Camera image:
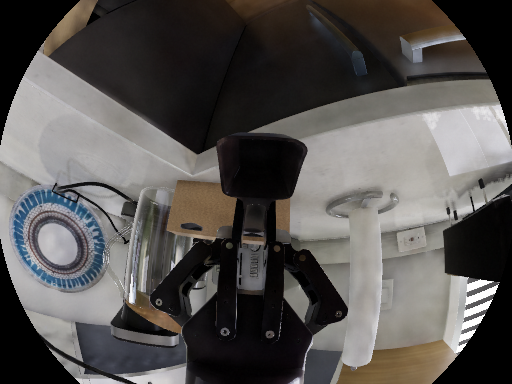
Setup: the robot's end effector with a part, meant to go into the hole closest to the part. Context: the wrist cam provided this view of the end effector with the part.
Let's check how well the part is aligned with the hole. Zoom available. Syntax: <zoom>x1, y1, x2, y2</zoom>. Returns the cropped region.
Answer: <zoom>190, 170, 290, 270</zoom>
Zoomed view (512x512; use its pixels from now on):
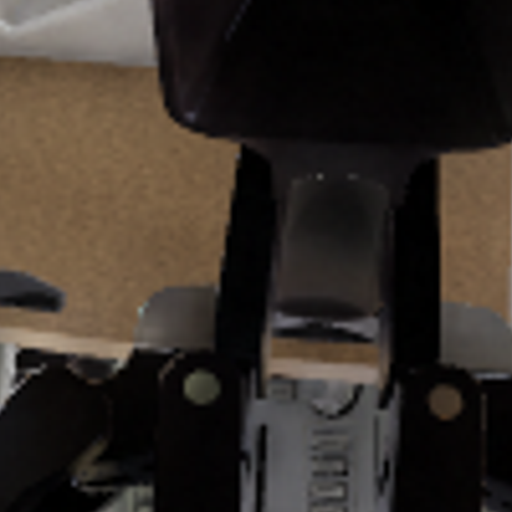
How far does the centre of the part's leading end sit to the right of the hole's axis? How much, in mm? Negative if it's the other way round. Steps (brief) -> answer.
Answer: Leading end at (318, 317), hole at (322, 321)
Gap along the axis ≈ 5.5 mm
Pushed straight in, it lands at (317, 321)
Its miss has a component of 4.3 px to the left
Scale that way ≈ 4.26 px/mm
Offset = 4.3 / 4.26 = 1.0 mm
Answer: -1.0
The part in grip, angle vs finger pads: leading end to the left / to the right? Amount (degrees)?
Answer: 0°
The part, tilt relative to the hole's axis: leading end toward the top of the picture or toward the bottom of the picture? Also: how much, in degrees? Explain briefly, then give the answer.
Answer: Leading end at (318, 317)
50 mm back along its center line: (324, 235)
If it were straight, that would be at (322, 270)
The difference has a component of 35.4 px toward the top of the picture
At about 5.44 px/mm, that's 35.4 / 5.44 = 6.5 mm
Its tail end leans asin(6.5 / 50) = 7° that way, so its leading end points toward the bottom of the picture
Answer: 7° down
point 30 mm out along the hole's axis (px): (325, 298)
